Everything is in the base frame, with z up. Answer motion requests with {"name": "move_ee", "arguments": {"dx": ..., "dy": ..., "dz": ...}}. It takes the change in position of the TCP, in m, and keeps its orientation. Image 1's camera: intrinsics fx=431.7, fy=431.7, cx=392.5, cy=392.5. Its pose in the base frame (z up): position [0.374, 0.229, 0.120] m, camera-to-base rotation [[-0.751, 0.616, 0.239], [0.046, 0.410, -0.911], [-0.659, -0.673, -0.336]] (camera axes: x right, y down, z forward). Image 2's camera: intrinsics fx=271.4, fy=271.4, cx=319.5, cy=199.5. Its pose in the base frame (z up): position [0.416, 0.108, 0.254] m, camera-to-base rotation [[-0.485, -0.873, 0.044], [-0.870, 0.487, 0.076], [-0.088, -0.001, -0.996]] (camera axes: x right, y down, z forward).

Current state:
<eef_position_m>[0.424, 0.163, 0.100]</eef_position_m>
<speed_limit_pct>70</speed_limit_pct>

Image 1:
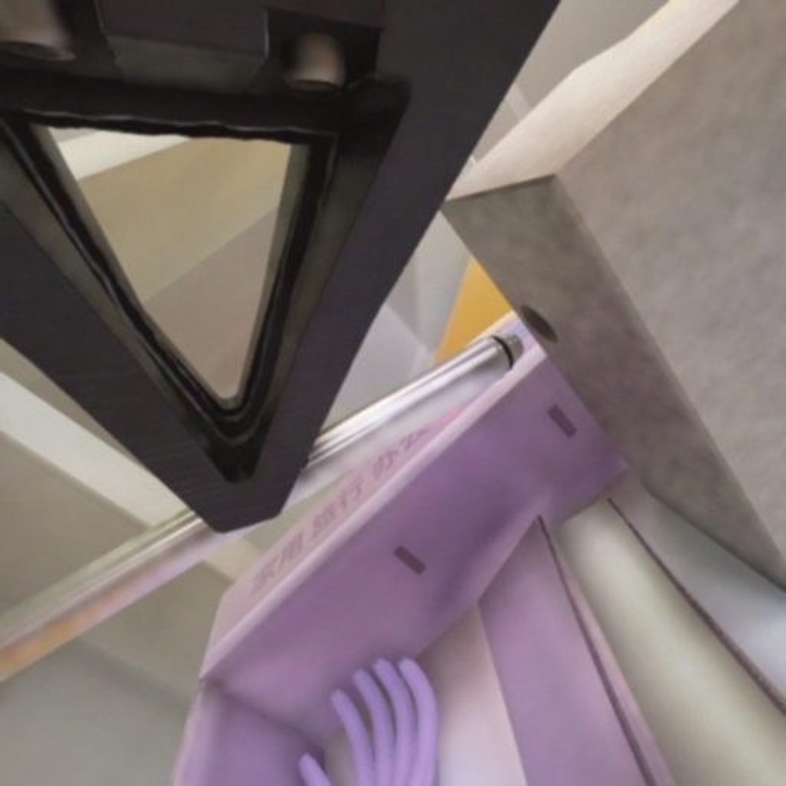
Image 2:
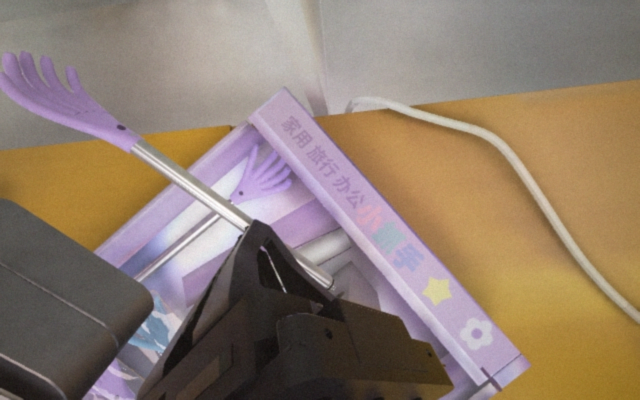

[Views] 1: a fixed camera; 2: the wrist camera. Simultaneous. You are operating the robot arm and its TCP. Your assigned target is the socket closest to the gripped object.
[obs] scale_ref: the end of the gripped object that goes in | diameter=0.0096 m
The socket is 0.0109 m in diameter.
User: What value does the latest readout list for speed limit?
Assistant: 70%
